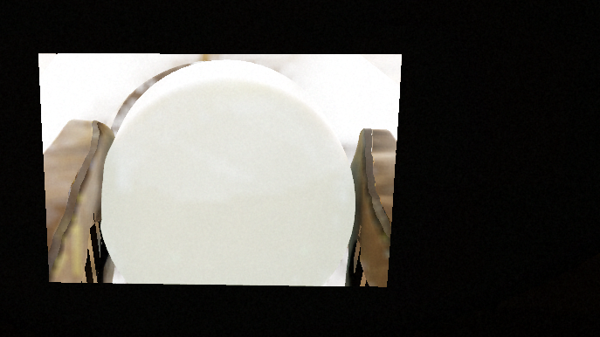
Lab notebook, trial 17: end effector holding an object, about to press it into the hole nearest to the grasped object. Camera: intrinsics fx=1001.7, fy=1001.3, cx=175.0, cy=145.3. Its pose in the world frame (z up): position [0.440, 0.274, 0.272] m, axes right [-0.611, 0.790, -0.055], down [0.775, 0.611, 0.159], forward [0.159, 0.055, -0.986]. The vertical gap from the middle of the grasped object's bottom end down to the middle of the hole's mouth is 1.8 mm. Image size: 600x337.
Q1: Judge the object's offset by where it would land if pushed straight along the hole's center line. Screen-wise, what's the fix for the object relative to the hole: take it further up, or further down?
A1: Take it further down on the screen.

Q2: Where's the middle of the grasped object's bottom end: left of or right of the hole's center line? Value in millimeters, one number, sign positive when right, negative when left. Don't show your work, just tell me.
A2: 1.5

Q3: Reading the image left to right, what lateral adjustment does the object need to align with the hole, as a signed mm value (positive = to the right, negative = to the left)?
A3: -1.5 mm

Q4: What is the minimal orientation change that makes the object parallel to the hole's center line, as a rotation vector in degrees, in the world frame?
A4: [1, 0, 0]

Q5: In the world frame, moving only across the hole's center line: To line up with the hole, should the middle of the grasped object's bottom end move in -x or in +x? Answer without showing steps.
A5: +x

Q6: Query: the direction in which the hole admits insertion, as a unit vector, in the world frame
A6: [0.00, 0.00, -1.00]
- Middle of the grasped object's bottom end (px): [225, 174]
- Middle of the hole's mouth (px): [214, 184]
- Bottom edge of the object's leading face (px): [224, 285]
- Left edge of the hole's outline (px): [92, 182]
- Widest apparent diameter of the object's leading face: 230 px
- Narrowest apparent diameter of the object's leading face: 224 px
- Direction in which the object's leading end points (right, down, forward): [0.04, -0.17, 0.98]
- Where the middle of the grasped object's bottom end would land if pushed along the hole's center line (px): [225, 172]
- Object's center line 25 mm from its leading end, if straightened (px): [223, 212]
